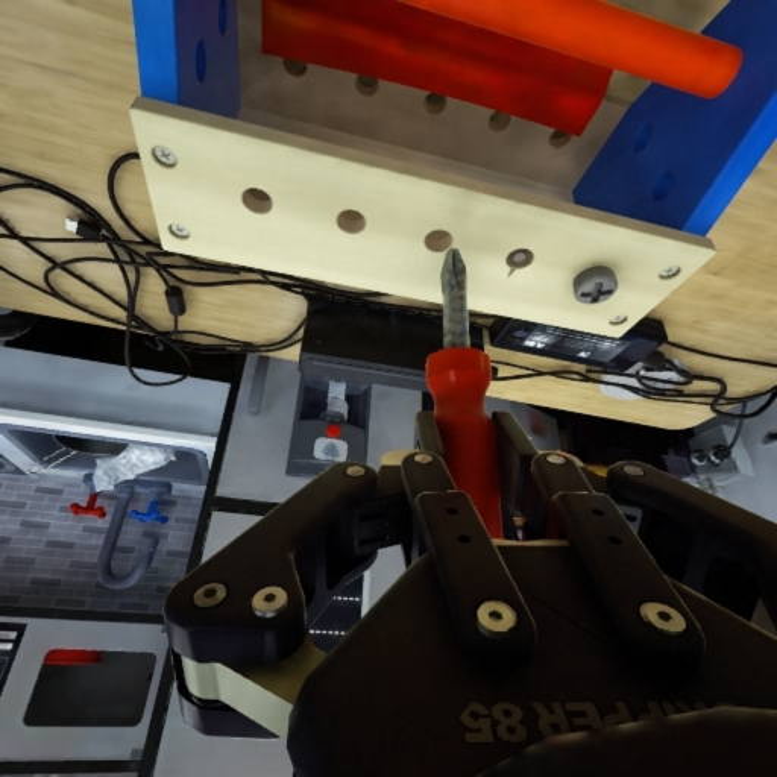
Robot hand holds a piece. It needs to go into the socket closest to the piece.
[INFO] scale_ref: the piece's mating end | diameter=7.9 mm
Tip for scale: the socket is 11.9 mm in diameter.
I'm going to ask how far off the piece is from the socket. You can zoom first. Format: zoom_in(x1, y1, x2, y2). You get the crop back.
zoom_in(350, 180, 510, 340)
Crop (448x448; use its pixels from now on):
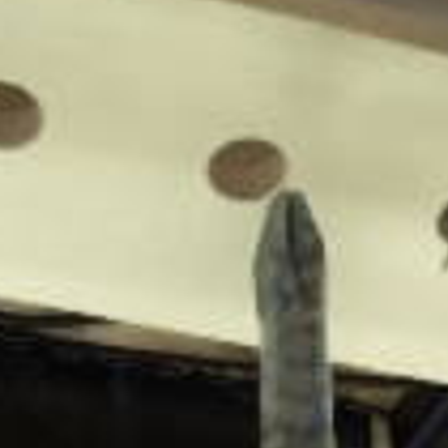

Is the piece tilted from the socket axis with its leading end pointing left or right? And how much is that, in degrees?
0 degrees

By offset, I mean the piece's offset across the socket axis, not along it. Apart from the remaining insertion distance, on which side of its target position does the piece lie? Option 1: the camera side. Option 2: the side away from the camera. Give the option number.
1

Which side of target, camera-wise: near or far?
Near.

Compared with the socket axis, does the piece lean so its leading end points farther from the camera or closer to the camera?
Closer

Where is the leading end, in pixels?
(287, 195)

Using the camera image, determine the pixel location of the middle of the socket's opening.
(247, 170)

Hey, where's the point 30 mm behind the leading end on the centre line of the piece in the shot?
(294, 367)

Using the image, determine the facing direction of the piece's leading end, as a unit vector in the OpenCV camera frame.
[0.02, -0.93, 0.36]

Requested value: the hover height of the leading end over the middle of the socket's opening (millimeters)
12 mm

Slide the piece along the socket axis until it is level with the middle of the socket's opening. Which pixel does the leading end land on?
(285, 142)

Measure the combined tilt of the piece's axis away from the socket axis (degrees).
9 degrees
